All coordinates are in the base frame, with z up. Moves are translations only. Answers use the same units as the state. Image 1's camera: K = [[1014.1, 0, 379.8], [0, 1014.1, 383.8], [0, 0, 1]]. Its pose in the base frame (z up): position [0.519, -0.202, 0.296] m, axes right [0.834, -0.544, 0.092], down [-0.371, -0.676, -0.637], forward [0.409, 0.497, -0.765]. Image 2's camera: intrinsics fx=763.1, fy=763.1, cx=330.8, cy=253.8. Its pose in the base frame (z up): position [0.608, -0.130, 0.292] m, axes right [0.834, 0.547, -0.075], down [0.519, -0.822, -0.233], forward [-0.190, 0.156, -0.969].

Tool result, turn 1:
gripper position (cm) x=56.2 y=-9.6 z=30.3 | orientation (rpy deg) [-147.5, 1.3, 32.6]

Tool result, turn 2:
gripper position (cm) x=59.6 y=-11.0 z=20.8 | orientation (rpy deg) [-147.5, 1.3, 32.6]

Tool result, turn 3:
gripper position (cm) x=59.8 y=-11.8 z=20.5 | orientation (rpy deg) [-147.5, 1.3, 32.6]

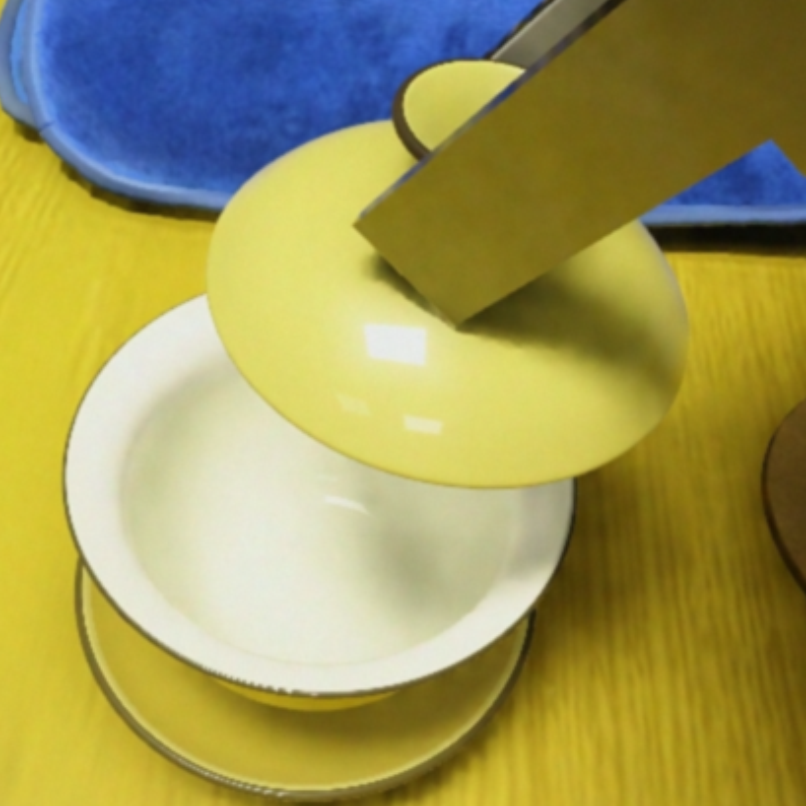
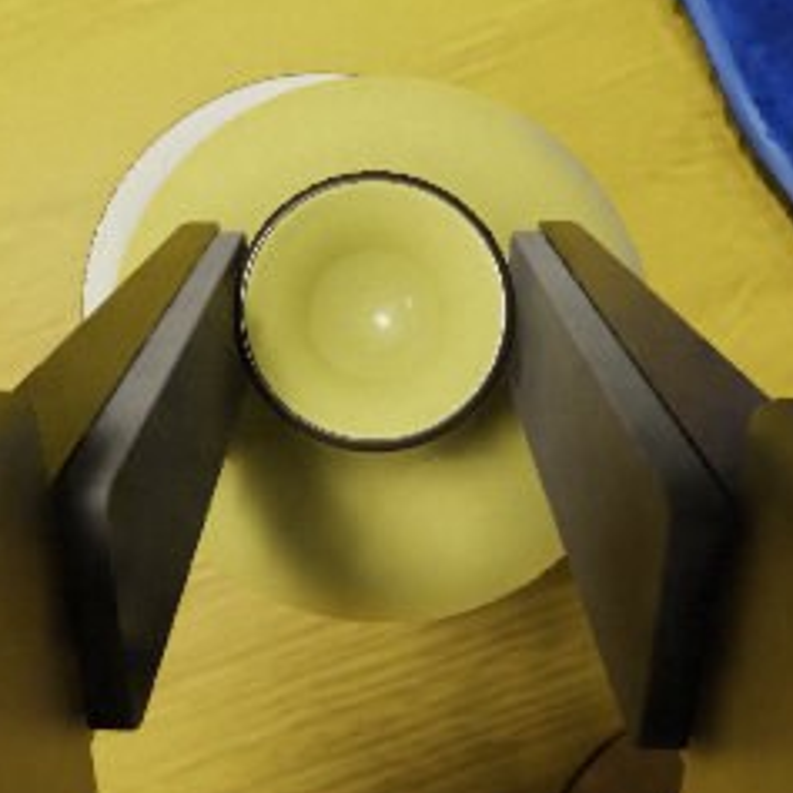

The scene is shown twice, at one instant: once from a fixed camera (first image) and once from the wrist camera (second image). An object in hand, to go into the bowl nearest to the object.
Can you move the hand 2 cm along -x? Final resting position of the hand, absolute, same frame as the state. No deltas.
x=57.8 y=-11.8 z=20.5
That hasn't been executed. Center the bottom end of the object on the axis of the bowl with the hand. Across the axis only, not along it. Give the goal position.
x=58.0 y=-11.4 z=20.5
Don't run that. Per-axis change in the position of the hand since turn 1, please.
x=3.6 y=-2.2 z=-9.8
